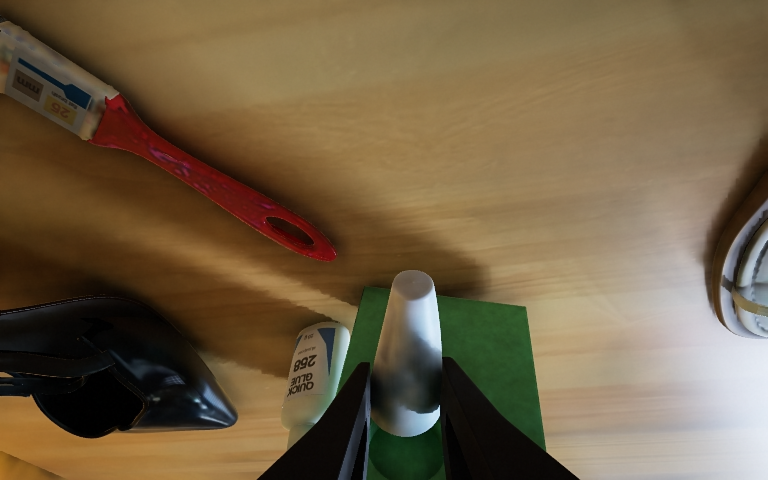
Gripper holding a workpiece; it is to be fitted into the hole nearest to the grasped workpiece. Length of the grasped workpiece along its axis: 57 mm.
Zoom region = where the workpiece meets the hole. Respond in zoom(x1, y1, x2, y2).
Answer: zoom(280, 190, 570, 480)
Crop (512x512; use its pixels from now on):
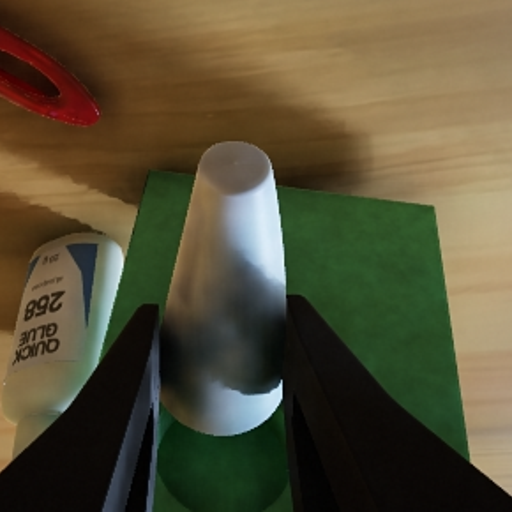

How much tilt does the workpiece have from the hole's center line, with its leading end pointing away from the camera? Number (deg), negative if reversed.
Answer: 0

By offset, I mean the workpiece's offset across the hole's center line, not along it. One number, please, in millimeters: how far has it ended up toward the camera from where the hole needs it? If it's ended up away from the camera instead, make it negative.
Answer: -0.9 mm

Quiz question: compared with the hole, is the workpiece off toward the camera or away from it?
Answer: Away from it

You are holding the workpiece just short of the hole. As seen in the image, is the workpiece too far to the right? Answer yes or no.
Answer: No

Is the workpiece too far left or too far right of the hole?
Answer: left
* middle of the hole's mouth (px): (223, 444)
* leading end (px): (218, 372)
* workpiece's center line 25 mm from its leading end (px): (224, 299)
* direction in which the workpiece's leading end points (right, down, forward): [0.00, 0.73, 0.68]
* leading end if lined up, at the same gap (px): (231, 379)
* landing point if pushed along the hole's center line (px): (212, 437)
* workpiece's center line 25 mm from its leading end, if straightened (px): (225, 298)
